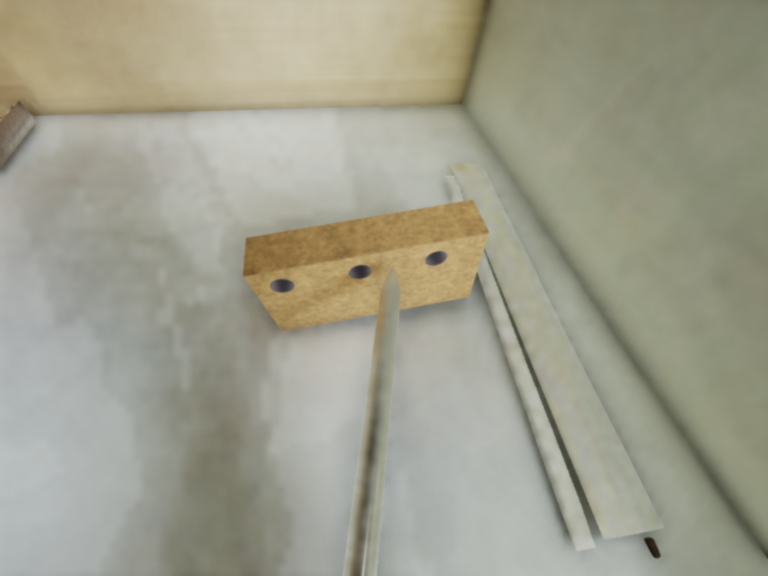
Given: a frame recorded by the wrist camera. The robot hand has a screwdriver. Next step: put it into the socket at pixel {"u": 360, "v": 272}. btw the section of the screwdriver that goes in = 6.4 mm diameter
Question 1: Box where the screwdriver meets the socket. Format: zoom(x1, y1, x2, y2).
zoom(310, 220, 480, 390)
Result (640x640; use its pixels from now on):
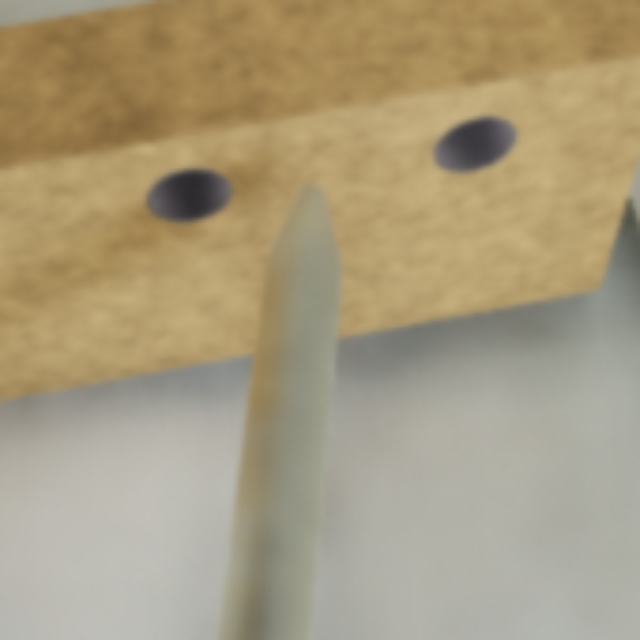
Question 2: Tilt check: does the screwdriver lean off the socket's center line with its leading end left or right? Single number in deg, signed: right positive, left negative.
16
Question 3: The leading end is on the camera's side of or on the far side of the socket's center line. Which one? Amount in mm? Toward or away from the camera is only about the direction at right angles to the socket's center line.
6 mm to the camera's side
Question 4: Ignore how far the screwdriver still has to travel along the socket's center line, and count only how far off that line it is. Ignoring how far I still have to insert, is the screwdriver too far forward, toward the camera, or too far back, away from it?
It's too far forward.
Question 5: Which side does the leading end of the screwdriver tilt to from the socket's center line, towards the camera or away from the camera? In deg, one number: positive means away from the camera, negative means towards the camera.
3
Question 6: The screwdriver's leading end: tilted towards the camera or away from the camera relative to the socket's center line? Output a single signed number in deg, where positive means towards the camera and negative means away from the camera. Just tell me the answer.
-3
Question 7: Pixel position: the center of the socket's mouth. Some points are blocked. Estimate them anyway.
[189, 196]
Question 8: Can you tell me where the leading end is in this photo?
[312, 191]
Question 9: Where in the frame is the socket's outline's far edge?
[196, 218]
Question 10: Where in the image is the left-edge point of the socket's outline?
[150, 204]
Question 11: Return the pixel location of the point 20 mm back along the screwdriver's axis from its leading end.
[291, 396]
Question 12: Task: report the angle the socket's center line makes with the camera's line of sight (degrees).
53
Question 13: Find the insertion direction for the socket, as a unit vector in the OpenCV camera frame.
[-0.18, -0.81, 0.56]
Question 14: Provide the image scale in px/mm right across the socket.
10.8
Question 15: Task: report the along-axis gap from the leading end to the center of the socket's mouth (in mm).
7
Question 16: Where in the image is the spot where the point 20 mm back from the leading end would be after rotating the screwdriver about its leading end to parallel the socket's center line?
[362, 395]
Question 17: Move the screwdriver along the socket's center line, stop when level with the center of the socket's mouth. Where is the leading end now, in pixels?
[297, 132]
